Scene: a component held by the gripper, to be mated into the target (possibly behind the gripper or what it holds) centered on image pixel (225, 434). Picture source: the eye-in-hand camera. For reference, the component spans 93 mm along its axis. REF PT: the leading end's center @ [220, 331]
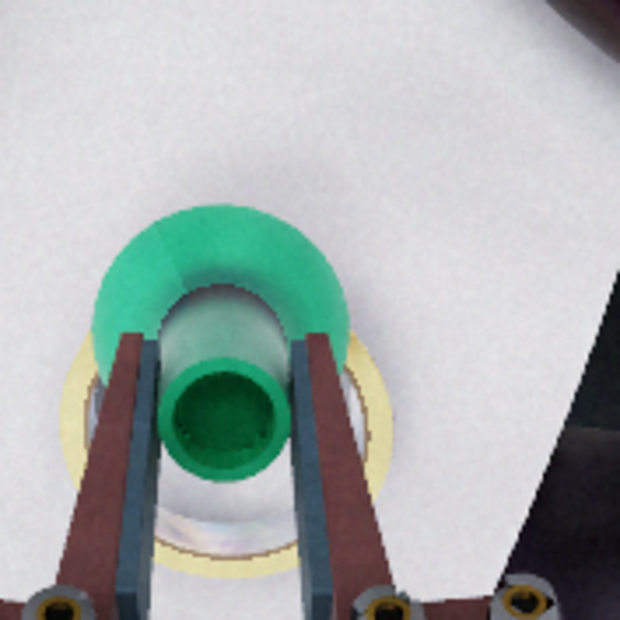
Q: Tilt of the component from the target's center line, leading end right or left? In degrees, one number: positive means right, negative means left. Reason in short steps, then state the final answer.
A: Leading end at [220, 331]
50 mm back along its center line: [223, 373]
If it were straight, that would be at [208, 372]
The difference has a component of 14.9 px right
At about 4.61 px/mm, that's 14.9 / 4.61 = 3.2 mm
Its rear end leans asin(3.2 / 50) = 4° that way, so its leading end points left
Final answer: -4
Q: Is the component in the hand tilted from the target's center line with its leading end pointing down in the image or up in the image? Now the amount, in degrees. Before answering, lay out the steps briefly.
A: Leading end at [220, 331]
50 mm back along its center line: [223, 373]
If it were straight, that would be at [208, 372]
The difference has a component of 0.8 px down in the image
At about 4.44 px/mm, that's 0.8 / 4.44 = 0.2 mm
Its rear end leans asin(0.2 / 50) = 0° that way
Final answer: 0°
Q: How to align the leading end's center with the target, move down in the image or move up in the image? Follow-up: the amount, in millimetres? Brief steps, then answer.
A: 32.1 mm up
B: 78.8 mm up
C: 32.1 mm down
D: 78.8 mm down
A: Leading end at [220, 331], target at [225, 434]
Gap along the axis ≈ 10.3 mm
Pushed straight in, it lands at [222, 325]
Its miss has a component of 109.3 px up in the image
Scale that way ≈ 3.4 px/mm
Offset = 109.3 / 3.4 = 32.1 mm
Final answer: C
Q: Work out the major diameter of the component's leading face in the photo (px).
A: 255
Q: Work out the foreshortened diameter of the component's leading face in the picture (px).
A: 247
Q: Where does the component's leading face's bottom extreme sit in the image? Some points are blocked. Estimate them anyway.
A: [221, 453]
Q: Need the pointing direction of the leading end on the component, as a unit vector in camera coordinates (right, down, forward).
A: [-0.08, 0.07, 0.99]
